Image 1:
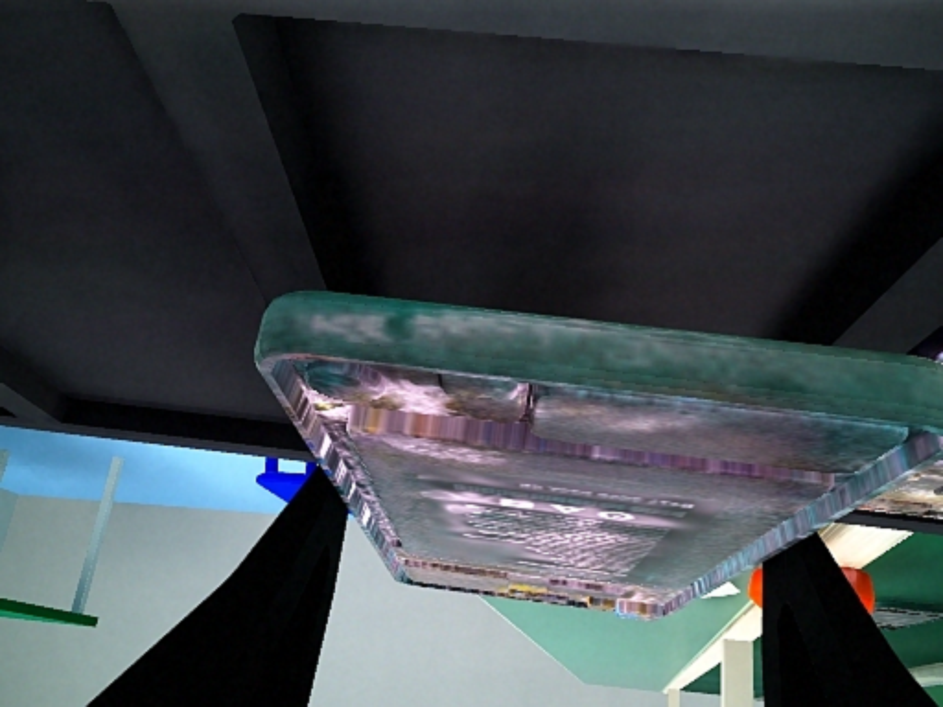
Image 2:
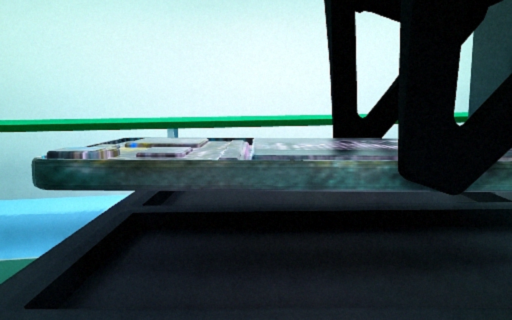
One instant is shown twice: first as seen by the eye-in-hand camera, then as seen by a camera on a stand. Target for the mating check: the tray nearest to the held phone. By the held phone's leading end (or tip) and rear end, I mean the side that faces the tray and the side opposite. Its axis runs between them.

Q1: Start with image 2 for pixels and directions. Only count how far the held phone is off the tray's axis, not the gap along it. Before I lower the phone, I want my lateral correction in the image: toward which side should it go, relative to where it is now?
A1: The right.

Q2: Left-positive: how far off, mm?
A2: 5.4 mm

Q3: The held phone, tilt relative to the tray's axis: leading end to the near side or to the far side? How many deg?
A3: 1 degree to the near side

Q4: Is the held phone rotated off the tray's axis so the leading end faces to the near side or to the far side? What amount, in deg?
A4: 1 degree to the near side

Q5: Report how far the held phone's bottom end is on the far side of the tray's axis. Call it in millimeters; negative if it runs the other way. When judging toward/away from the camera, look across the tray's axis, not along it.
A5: -1.7

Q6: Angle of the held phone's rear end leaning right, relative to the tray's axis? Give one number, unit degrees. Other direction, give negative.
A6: +1

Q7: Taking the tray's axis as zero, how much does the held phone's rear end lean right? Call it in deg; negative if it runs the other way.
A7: +1

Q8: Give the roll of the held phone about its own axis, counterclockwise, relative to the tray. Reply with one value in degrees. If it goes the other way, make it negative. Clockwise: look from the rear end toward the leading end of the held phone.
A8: +1

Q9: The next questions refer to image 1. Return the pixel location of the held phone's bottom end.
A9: [553, 505]

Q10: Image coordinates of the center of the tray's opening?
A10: [563, 364]

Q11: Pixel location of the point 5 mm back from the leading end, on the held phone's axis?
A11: [550, 532]

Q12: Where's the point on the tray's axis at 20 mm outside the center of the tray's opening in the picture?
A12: [555, 463]

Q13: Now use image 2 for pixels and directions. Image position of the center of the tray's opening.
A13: [354, 246]

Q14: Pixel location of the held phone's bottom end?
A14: [339, 168]

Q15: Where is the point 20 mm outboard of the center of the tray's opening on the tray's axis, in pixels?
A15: [356, 188]

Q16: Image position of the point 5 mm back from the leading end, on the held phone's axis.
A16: [340, 153]

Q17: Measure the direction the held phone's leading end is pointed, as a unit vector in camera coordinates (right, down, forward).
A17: [0.00, 0.99, 0.13]

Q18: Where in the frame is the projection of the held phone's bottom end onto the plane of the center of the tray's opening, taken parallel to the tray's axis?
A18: [338, 246]

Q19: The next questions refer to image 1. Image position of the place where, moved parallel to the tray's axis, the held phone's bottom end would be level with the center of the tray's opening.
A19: [562, 375]
